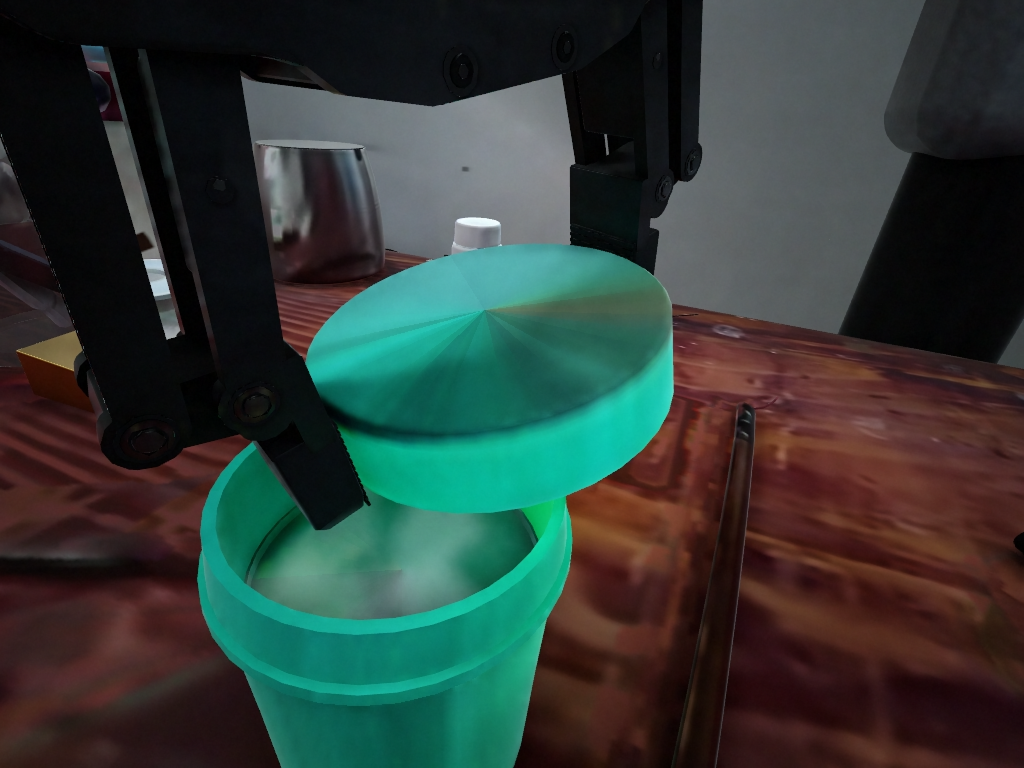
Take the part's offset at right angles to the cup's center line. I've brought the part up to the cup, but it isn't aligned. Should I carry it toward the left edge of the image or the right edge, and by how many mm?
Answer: The left edge, 19 mm
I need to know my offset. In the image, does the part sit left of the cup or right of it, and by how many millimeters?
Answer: Right of it, 19 mm
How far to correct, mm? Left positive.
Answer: 19 mm
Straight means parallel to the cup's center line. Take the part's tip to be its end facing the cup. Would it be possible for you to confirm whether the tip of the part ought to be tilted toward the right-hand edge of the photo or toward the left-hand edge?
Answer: It ought to be tilted toward the left-hand edge.
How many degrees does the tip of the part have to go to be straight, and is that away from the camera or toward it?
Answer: 6°, toward the camera
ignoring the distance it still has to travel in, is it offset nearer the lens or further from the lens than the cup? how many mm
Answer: further from the lens, 17 mm
